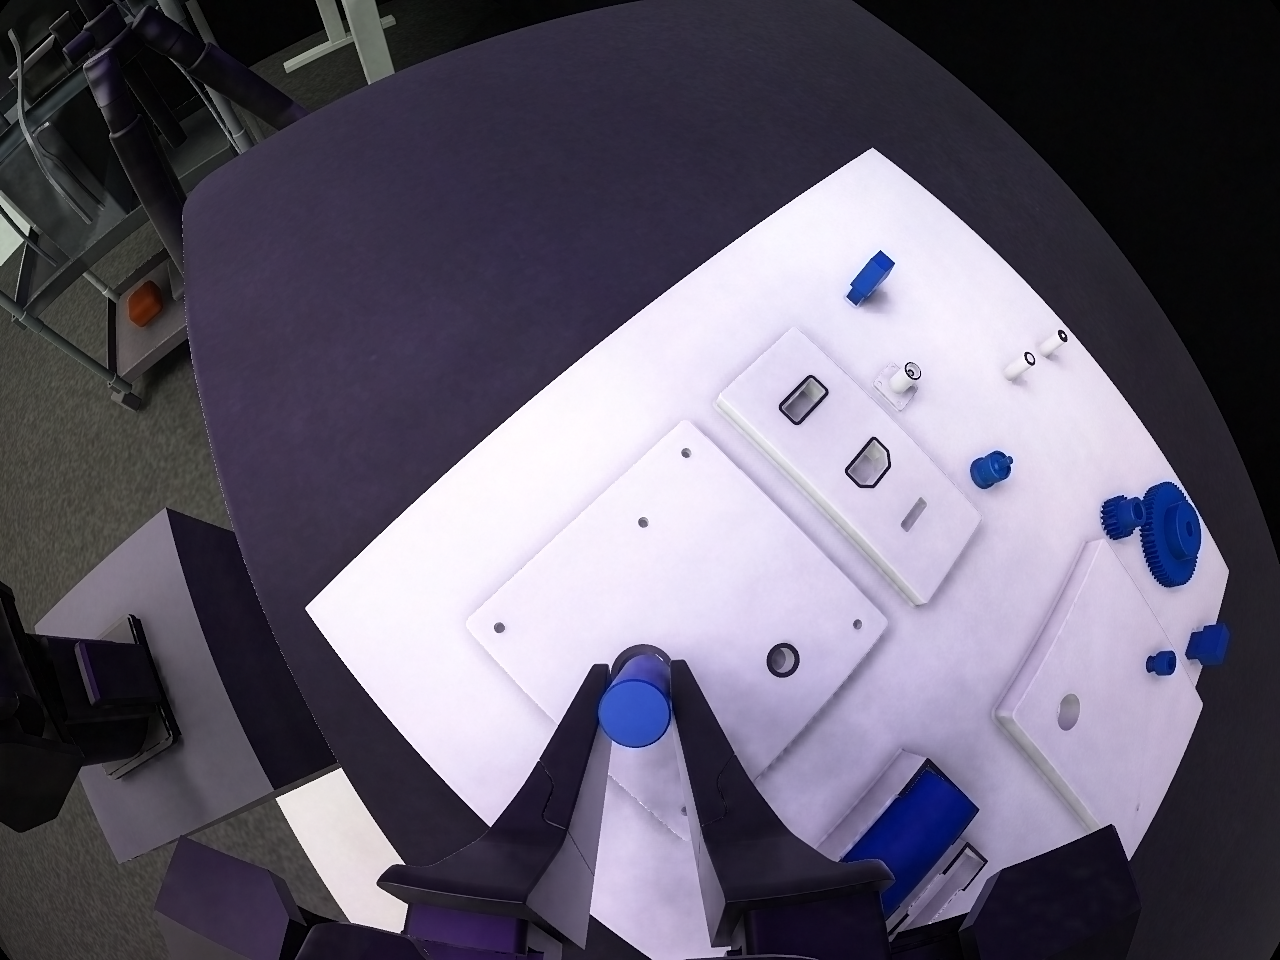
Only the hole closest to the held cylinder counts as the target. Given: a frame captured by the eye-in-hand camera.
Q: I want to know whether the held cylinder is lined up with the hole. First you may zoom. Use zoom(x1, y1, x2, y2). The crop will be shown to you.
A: zoom(590, 600, 720, 730)
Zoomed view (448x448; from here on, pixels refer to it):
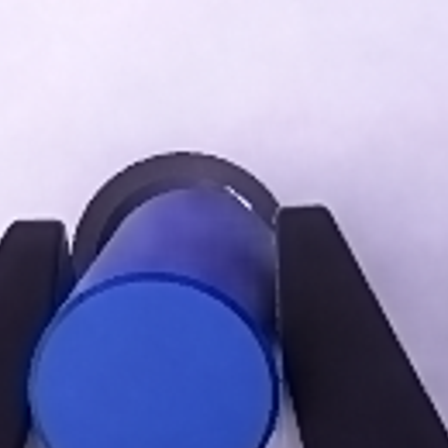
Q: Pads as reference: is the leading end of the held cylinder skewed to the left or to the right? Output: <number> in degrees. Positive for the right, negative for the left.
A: 1
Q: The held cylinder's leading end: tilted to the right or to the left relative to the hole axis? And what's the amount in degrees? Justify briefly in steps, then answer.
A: Leading end at (194, 276)
30 mm back along its center line: (172, 338)
If it were straight, that would be at (228, 312)
The difference has a component of 55.6 px to the left
At about 13.53 px/mm, that's 55.6 / 13.53 = 4.1 mm
Its back end leans asin(4.1 / 30) = 8° that way, so its leading end points to the right
Answer: Right, 8°
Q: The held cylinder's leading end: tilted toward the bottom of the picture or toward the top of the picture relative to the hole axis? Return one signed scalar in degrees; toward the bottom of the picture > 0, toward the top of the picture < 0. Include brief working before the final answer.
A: Leading end at (194, 276)
30 mm back along its center line: (172, 338)
If it were straight, that would be at (228, 312)
The difference has a component of 26.4 px toward the bottom of the picture
At about 13.15 px/mm, that's 26.4 / 13.15 = 2.0 mm
Its back end leans asin(2.0 / 30) = 4° that way, so its leading end points toward the top of the picture
Answer: -4
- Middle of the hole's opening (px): (183, 262)
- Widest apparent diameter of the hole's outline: 176 px
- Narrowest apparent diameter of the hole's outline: 171 px
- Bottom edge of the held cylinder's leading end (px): (194, 362)
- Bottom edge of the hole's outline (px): (183, 348)
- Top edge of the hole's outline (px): (183, 175)
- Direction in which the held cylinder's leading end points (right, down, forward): [0.06, 0.21, 0.98]
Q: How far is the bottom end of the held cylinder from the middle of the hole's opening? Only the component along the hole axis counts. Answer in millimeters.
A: Hard to tell from nearly end-on: about 1 to 21 mm. A look from the side would help.
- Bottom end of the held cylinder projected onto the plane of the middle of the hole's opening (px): (180, 261)
